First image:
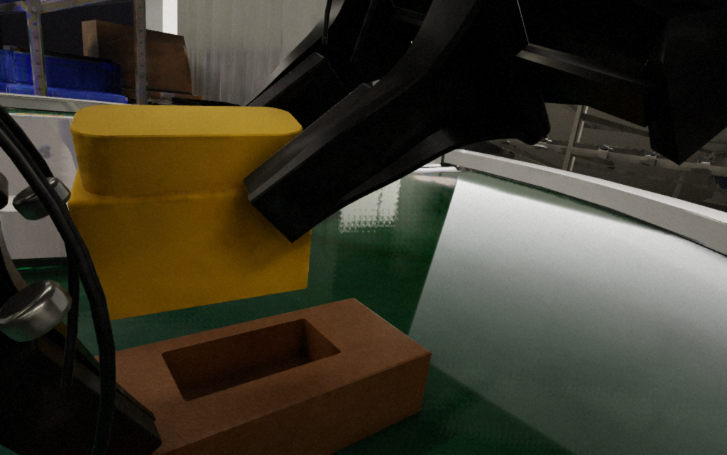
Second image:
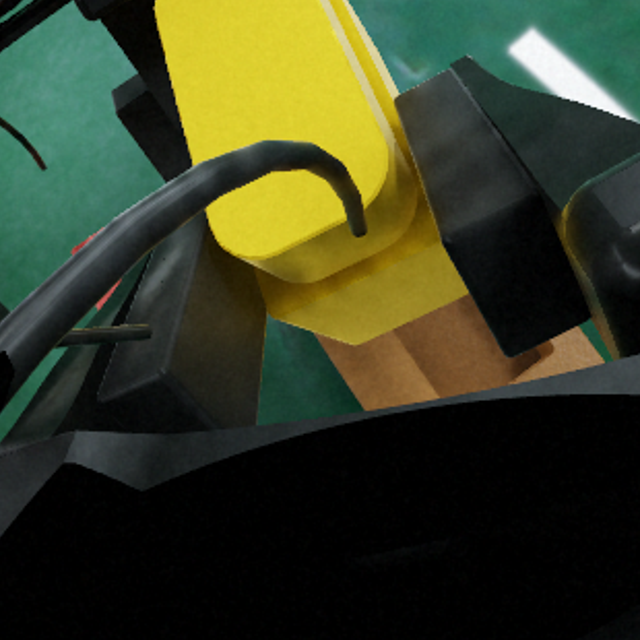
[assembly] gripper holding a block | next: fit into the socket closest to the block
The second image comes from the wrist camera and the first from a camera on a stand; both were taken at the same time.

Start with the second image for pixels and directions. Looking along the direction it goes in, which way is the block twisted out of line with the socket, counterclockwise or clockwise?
It's twisted 12° clockwise out of line.
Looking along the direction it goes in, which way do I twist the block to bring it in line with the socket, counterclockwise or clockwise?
Twist it 12° counterclockwise.
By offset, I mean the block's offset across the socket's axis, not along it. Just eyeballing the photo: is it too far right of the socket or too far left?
It's too far left.
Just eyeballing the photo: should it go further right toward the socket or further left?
It should go further right.
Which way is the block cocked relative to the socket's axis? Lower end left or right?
Right
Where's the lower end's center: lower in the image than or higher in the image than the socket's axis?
Higher
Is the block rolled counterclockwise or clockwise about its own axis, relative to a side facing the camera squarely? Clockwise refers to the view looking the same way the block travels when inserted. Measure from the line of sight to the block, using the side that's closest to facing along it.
Clockwise
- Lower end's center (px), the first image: [206, 275]
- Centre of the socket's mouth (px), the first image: [255, 352]
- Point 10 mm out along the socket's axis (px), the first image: [256, 330]
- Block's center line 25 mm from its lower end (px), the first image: [201, 211]
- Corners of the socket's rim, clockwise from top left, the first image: [160, 352], [304, 318], [342, 352], [185, 402]
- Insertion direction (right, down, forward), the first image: [-0.12, 0.95, 0.28]
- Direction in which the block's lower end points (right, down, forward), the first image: [-0.13, 0.86, 0.50]
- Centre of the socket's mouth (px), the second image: [438, 290]
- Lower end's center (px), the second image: [365, 186]
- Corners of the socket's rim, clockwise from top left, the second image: [323, 229], [417, 166], [556, 350], [457, 423]
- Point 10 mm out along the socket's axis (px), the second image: [439, 282]
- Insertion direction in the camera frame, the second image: [0.12, 0.36, 0.92]
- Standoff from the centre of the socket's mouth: 39.8 mm
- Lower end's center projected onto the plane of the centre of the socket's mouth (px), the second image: [376, 235]
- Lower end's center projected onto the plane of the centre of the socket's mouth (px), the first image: [204, 374]
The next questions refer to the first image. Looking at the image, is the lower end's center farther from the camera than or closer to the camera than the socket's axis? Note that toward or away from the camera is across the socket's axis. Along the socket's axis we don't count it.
Closer
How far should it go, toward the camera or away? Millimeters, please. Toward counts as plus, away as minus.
-12.9 mm
